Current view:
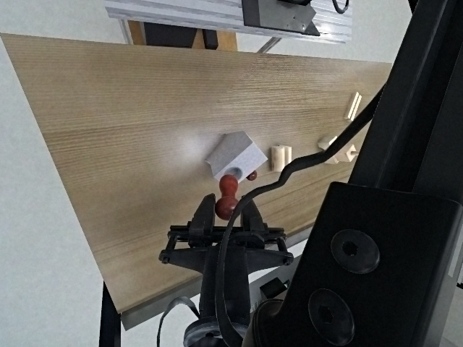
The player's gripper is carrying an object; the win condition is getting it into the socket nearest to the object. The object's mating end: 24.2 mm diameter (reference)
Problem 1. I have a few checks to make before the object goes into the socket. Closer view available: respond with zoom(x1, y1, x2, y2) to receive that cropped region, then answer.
zoom(180, 130, 280, 230)
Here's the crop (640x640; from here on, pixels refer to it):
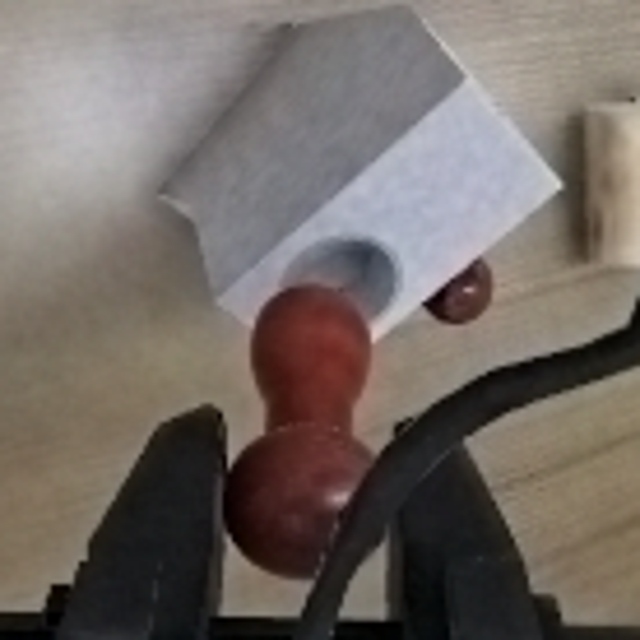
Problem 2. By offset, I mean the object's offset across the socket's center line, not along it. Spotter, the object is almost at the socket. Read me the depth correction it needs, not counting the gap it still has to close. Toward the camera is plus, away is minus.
-8.4 mm
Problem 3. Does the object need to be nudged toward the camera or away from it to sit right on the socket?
Away from it
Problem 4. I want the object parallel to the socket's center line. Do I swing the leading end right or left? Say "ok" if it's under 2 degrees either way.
left
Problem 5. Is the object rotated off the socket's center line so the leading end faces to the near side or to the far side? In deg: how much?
far side, 6.9 degrees
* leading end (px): (311, 329)
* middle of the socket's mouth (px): (340, 288)
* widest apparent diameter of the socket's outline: 116 px
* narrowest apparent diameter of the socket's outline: 89 px
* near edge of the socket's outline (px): (325, 245)
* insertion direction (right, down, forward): [-0.23, -0.58, 0.78]
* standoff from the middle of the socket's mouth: 0.0190 m
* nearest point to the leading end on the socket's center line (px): (363, 342)
